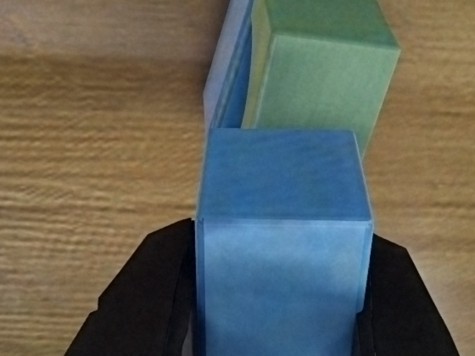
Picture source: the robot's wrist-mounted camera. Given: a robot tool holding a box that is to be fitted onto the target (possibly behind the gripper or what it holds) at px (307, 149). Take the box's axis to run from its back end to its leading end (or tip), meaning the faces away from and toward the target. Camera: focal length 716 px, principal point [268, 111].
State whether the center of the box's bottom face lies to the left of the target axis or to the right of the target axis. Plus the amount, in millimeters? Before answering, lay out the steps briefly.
Leading end at [275, 244], target at [307, 149]
Gap along the axis ≈ 27.6 mm
Pushed straight on, it lands at [266, 163]
Its miss has a component of 43.2 px to the left
Scale that way ≈ 4.06 px/mm
Offset = 43.2 / 4.06 = 10.6 mm
Answer: left, 10.6 mm
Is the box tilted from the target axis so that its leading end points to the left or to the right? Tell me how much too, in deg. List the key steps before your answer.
Leading end at [275, 244]
20 mm back along its center line: [272, 312]
If it were straight, that would be at [284, 319]
The difference has a component of 10.0 px to the left
At about 5.2 px/mm, that's 10.0 / 5.2 = 1.9 mm
Its back end leans asin(1.9 / 20) = 5° that way, so its leading end points to the right
Answer: right, 5°
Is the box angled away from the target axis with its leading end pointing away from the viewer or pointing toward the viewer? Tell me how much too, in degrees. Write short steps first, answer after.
If it were straight, the box would be seen about 46° from end-on
It's seen about 40° from end-on
Its back end leans 46 - 40 = 6° toward the viewer, so its leading end points away from the viewer
Answer: away, 6°
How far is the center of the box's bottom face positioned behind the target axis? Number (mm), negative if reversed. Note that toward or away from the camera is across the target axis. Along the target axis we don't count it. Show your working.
Leading end at [275, 244], target at [307, 149]
Gap along the axis ≈ 27.6 mm
Pushed straight on, it lands at [266, 163]
Its miss has a component of 7.6 px away from the viewer
Scale that way ≈ 3.16 px/mm
Offset = 7.6 / 3.16 = 2.4 mm
Answer: 2.4
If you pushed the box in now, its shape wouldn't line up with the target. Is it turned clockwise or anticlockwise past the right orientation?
It's turned anticlockwise past it.
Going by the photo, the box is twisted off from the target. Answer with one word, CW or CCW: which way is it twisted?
CCW
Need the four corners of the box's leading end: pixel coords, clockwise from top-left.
[206, 120], [355, 127], [332, 346], [209, 340]
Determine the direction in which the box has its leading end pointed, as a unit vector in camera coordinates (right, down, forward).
[0.04, -0.49, 0.87]
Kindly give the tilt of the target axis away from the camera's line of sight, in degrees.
39°
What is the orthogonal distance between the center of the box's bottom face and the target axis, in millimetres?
10.9 mm
